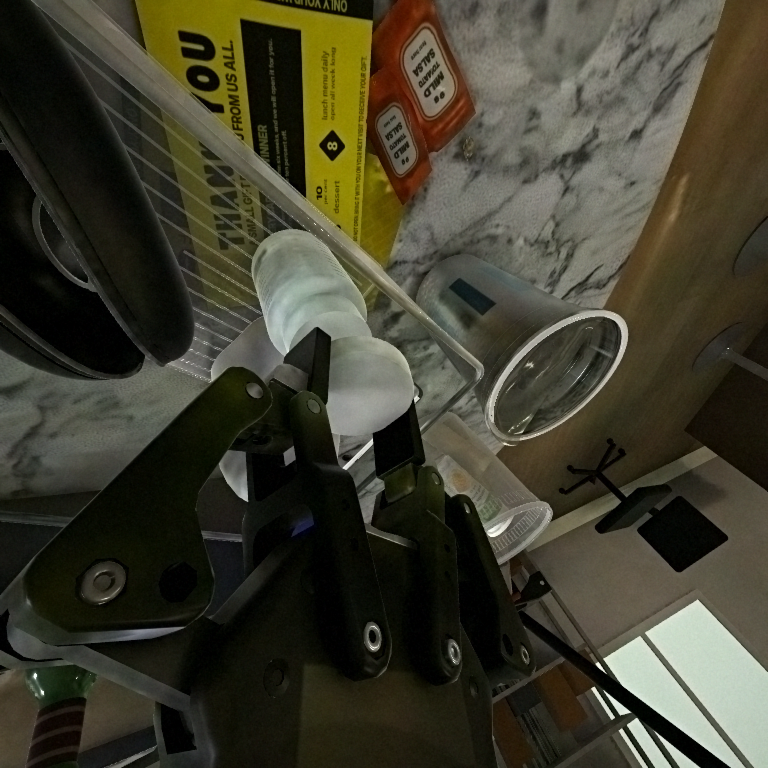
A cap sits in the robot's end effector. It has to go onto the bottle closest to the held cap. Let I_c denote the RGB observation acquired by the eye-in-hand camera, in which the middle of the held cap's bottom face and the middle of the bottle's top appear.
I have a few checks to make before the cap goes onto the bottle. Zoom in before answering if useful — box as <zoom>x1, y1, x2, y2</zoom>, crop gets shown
<zoom>230, 230, 420, 420</zoom>
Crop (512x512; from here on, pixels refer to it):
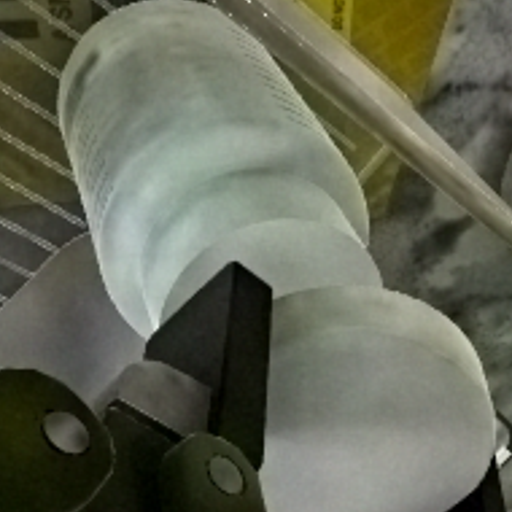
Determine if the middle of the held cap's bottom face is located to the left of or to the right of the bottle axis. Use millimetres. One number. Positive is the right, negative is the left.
+2.7
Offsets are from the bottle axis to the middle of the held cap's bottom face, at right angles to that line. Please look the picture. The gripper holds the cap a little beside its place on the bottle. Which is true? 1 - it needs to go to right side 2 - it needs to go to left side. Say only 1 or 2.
2
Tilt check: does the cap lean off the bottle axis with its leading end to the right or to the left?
right
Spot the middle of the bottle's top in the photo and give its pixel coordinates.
[276, 323]
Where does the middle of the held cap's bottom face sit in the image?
[339, 407]
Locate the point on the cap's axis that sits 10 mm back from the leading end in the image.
[344, 450]
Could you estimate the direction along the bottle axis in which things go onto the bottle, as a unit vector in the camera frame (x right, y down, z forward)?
[-0.38, -0.61, 0.69]
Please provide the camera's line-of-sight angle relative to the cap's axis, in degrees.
41.4
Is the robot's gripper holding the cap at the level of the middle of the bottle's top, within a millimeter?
no
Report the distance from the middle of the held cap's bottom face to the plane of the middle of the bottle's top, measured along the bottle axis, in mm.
25.9
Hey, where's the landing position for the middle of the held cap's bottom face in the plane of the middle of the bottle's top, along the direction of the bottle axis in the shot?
[290, 317]
